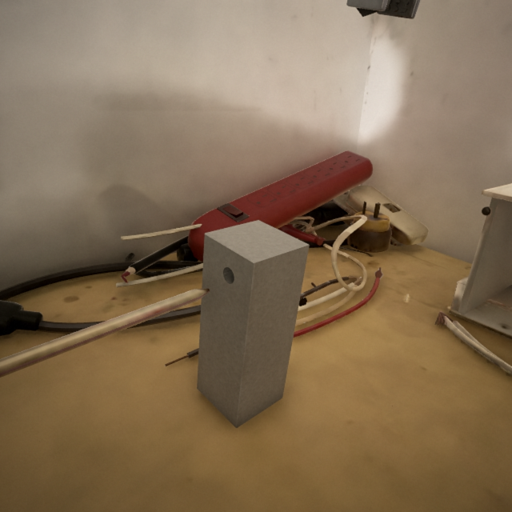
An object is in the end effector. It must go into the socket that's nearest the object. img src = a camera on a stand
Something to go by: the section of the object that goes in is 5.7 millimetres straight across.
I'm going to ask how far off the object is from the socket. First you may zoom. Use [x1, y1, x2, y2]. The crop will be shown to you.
[140, 230, 250, 340]
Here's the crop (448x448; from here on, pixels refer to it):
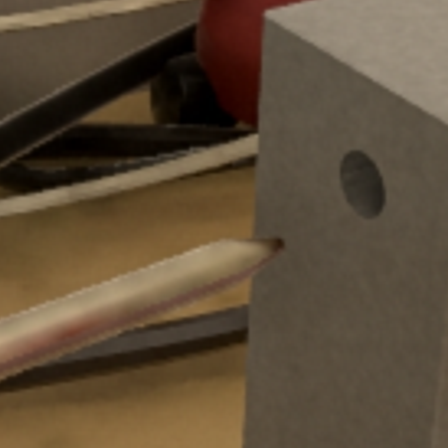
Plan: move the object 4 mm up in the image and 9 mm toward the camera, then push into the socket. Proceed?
No. Swing the object's rear end 6 deg away from the camera, pivoting on its leading end. Then make that move, and guide it straight in.
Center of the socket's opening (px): [362, 184]
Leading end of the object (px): [279, 244]
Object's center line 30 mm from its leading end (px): [70, 324]
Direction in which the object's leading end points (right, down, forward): [0.66, -0.22, 0.71]
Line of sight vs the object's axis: 52 deg
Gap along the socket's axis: 8 mm
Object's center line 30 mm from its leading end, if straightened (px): [56, 324]
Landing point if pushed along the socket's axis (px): [331, 226]
